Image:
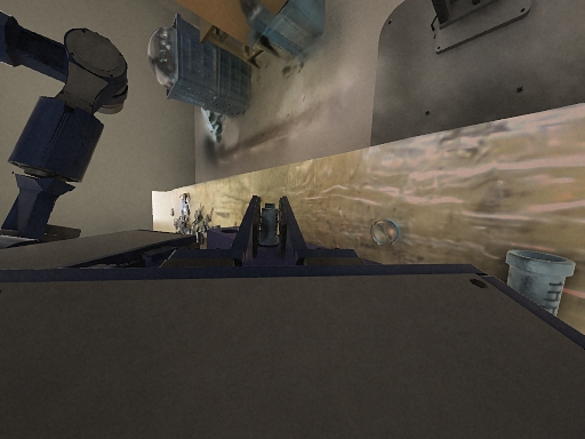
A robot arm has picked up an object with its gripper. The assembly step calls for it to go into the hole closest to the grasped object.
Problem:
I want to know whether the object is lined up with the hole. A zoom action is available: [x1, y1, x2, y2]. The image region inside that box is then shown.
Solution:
[210, 160, 330, 280]
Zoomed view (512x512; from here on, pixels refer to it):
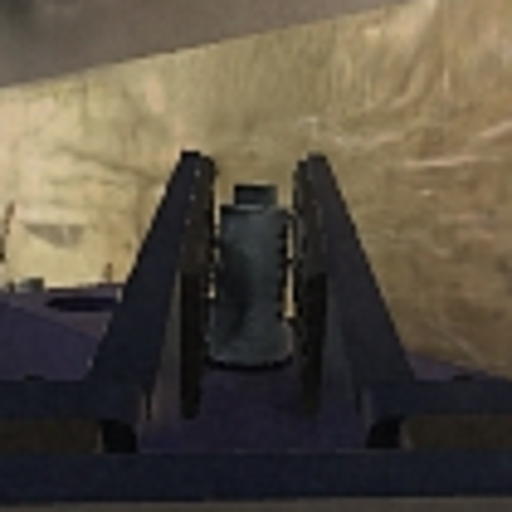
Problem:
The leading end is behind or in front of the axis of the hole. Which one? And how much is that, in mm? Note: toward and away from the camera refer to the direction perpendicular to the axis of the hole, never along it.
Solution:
Can't tell exactly from this view: probably between 9.0 mm in front and 6.0 mm behind. I'd look again from closer, or from another side.
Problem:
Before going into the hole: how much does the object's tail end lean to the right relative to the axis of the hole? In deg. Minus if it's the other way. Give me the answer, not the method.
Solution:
0.2
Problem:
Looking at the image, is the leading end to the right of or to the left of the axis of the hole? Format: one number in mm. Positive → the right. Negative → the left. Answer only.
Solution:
0.0
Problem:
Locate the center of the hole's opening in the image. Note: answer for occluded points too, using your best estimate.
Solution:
(246, 359)
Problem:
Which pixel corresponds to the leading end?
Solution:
(246, 350)
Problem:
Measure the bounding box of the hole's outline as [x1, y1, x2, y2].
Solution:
[197, 346, 293, 373]
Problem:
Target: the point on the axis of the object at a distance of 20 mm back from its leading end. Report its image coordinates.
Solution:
(252, 252)
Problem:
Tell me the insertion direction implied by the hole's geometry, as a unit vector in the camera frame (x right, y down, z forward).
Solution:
[-0.07, 0.99, 0.14]
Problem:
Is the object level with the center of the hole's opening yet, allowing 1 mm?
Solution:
yes
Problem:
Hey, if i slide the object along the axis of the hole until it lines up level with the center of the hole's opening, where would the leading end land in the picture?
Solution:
(246, 354)
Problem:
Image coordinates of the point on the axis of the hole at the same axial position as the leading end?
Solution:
(246, 355)
